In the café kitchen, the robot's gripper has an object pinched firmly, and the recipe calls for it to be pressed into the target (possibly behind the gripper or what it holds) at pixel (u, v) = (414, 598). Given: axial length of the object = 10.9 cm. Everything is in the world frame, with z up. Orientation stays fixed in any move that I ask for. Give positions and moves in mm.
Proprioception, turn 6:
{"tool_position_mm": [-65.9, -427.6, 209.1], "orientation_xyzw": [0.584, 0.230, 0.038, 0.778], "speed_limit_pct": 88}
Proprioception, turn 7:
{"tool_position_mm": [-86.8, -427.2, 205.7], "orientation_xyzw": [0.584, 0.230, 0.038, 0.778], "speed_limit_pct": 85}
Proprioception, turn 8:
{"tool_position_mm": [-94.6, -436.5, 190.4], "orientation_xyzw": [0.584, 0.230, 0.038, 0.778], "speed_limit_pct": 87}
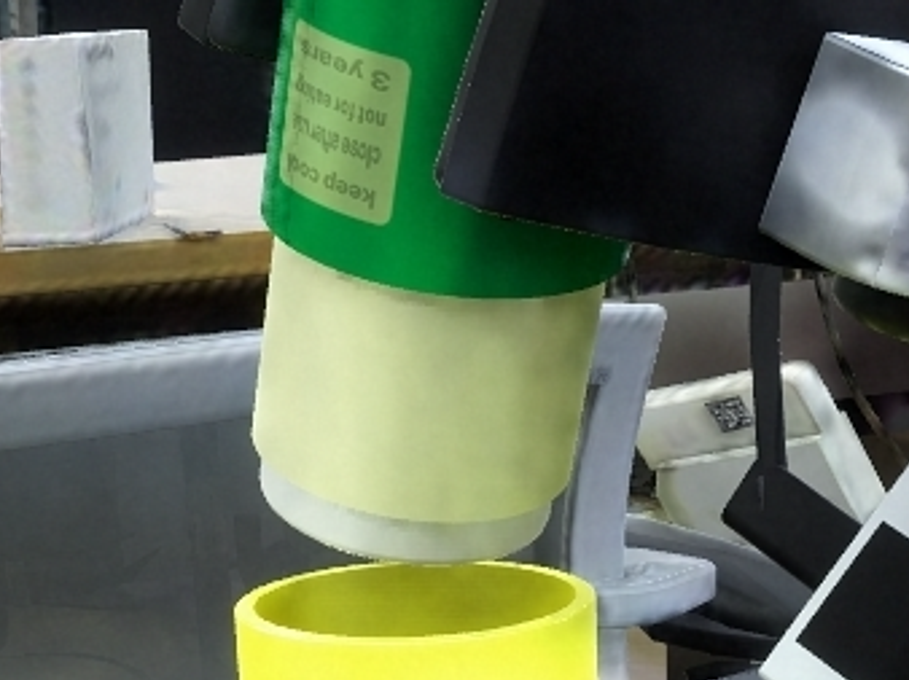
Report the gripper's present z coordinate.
190.4 mm
